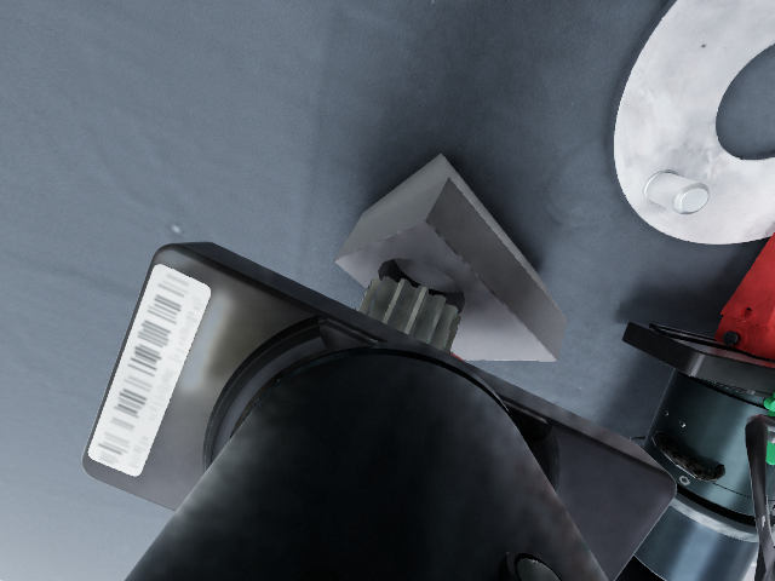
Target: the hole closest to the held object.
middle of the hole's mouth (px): [420, 290]
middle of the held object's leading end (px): [414, 302]
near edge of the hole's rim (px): [431, 266]
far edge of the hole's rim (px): [411, 308]
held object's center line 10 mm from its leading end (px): [405, 322]
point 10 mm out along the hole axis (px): [411, 307]
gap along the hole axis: 10 mm
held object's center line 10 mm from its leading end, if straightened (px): [405, 321]
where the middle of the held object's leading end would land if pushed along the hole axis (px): [422, 284]
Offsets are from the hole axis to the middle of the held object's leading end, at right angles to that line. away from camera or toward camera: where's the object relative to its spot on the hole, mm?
toward camera, 5 mm
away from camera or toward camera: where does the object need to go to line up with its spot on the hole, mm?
away from camera, 5 mm
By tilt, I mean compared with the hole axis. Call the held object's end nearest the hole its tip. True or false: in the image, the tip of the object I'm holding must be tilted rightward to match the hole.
True
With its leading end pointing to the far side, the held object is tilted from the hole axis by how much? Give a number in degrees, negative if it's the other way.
-7
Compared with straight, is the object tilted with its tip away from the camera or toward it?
It's tilted with its tip toward the camera.
